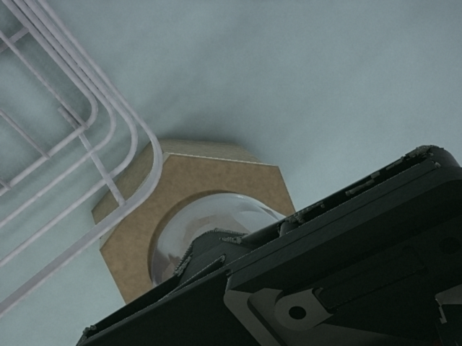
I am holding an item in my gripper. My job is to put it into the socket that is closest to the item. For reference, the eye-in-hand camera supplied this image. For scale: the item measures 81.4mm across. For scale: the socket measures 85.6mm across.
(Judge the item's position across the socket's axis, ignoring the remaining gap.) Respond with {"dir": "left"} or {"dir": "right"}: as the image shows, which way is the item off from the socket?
{"dir": "left"}
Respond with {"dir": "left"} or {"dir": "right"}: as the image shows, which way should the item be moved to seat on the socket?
{"dir": "right"}
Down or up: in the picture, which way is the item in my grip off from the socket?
up
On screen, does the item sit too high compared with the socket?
Yes
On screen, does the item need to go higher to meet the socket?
No
